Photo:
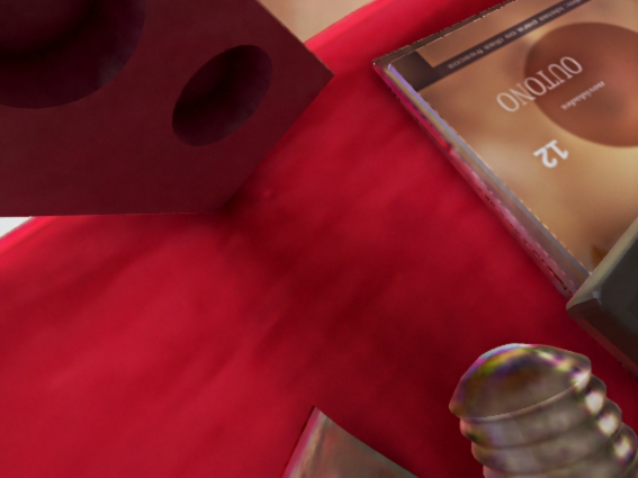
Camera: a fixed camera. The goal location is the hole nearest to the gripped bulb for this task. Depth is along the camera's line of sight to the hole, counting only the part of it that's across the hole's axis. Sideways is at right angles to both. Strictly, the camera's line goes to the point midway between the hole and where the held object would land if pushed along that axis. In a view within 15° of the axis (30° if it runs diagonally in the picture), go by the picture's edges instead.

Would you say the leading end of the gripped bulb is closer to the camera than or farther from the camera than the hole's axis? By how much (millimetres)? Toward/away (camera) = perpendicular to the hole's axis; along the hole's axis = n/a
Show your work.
Leading end at (497, 352), hole at (224, 99)
Gap along the axis ≈ 80.8 mm
Pushed straight in, it lands at (240, 90)
Its miss has a component of 5.1 px farther from the camera
Scale that way ≈ 2.24 px/mm
Offset = 5.1 / 2.24 = 2.3 mm
Answer: farther, 2.3 mm
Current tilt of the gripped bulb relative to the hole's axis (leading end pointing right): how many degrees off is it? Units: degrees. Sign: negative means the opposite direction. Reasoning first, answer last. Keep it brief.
Leading end at (497, 352)
20 mm back along its center line: (558, 459)
If it were straight, that would be at (586, 443)
The difference has a component of 31.8 px left
At about 5.62 px/mm, that's 31.8 / 5.62 = 5.7 mm
Its back end leans asin(5.7 / 20) = 17° that way, so its leading end points right
Answer: +17
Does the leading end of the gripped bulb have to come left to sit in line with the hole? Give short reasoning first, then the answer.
Leading end at (497, 352), hole at (224, 99)
Gap along the axis ≈ 80.8 mm
Pushed straight in, it lands at (240, 90)
Its miss has a component of 17.7 px right
Scale that way ≈ 4.06 px/mm
Offset = 17.7 / 4.06 = 4.4 mm
Answer: yes
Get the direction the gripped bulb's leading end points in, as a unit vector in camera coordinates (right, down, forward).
[-0.41, -0.88, 0.25]
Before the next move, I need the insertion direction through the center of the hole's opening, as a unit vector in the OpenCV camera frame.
[-0.64, -0.71, 0.30]
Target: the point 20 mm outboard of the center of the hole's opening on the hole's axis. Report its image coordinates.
(276, 154)
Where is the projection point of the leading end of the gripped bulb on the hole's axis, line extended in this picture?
(482, 369)
